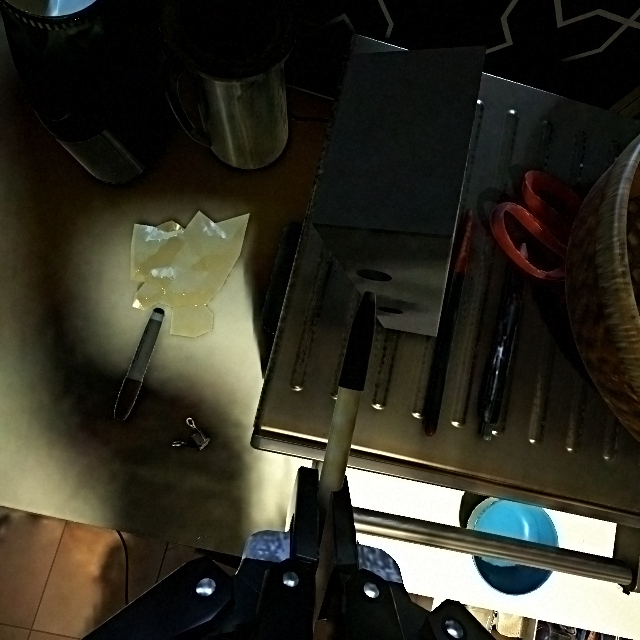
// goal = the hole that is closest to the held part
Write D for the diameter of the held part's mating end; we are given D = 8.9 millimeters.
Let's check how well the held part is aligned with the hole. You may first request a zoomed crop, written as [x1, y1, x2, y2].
[300, 240, 460, 400]
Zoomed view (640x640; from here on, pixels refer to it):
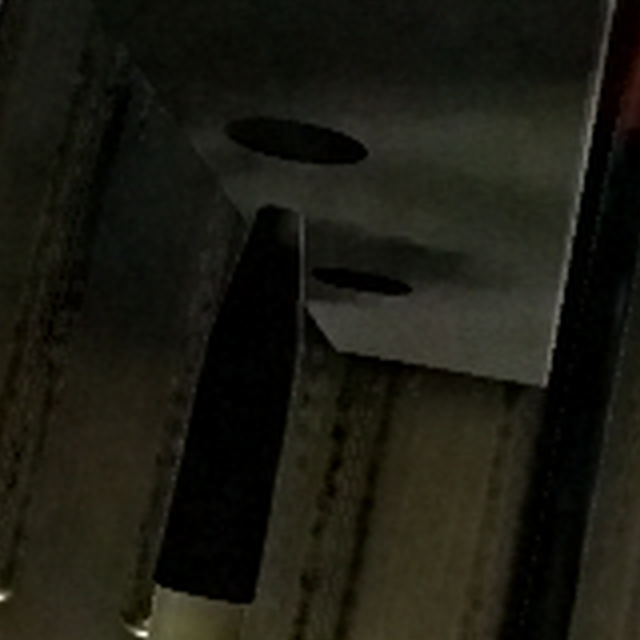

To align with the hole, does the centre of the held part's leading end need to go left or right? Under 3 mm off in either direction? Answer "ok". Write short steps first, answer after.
Leading end at (281, 210), hole at (294, 142)
Gap along the axis ≈ 6.7 mm
Pushed straight in, it lands at (296, 137)
Its miss has a component of 0.8 px right
Scale that way ≈ 11.33 px/mm
Offset = 0.8 / 11.33 = 0.1 mm
=> ok
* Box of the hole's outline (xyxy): [222, 117, 367, 164]
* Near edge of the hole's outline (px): (298, 121)
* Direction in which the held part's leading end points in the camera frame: [0.21, -0.97, 0.10]
